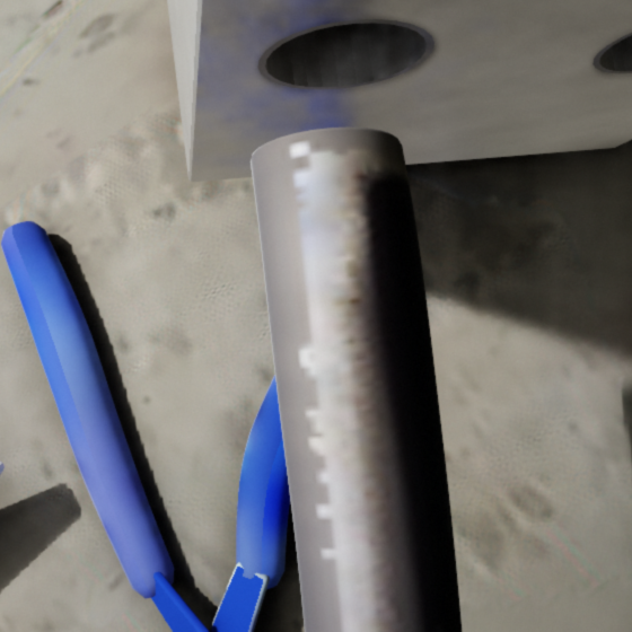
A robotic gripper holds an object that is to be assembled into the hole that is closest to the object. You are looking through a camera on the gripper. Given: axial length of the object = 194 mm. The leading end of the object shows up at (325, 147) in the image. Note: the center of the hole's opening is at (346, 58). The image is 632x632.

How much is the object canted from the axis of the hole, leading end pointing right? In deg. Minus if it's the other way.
0.7
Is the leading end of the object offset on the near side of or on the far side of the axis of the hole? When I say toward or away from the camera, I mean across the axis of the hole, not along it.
far side
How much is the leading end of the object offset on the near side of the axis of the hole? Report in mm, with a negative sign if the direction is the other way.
-2
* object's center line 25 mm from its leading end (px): (351, 353)
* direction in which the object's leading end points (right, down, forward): [-0.13, -0.99, 0.08]
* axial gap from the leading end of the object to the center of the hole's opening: 10 mm
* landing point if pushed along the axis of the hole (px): (314, 68)
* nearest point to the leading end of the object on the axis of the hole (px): (358, 139)
